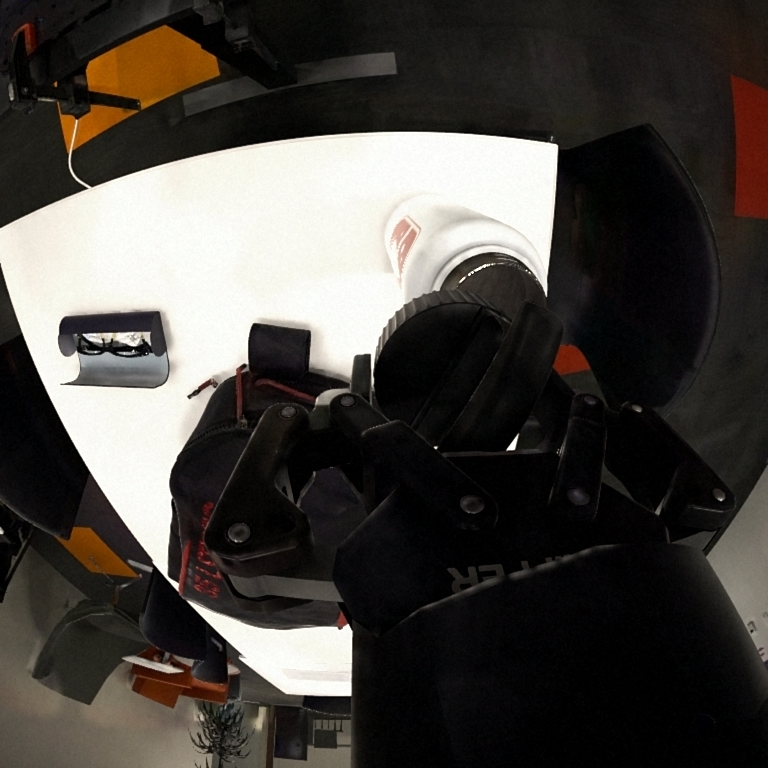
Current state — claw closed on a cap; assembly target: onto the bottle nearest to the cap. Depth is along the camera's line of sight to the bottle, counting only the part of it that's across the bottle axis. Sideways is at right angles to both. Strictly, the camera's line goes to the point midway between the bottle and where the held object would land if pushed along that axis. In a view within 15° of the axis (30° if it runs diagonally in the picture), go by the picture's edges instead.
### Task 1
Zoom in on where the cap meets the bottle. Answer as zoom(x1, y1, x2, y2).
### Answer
zoom(130, 160, 530, 560)
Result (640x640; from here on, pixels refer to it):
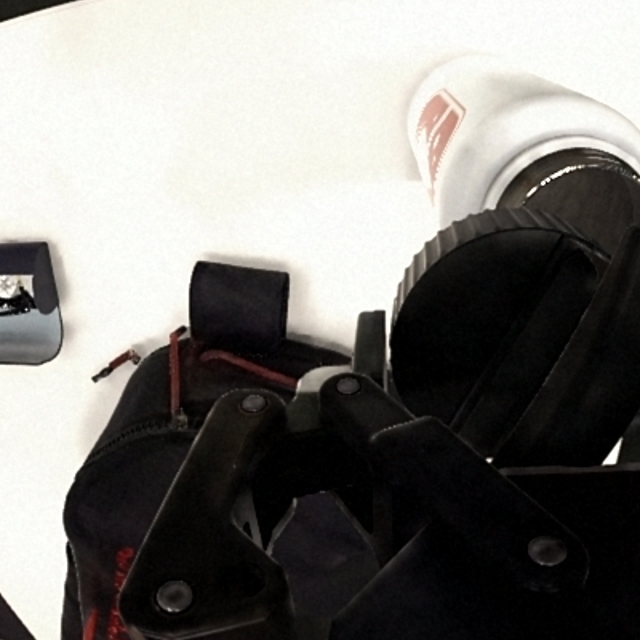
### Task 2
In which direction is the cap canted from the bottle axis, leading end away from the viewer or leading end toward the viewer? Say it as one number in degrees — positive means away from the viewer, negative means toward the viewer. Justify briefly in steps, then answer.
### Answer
If it were straight, the cap would be seen about 31° from end-on
It's seen about 27° from end-on
Its back end leans 31 - 27 = 4° toward the viewer, so its leading end points away from the viewer
=> +4
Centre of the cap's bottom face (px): (508, 318)
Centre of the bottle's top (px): (589, 248)
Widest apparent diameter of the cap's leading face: 230 px
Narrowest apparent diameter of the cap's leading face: 206 px
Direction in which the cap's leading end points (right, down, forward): [-0.02, -0.48, 0.88]
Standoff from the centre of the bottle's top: 23.0 mm
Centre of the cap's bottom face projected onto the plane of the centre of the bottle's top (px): (494, 285)
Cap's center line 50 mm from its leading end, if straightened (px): (550, 426)
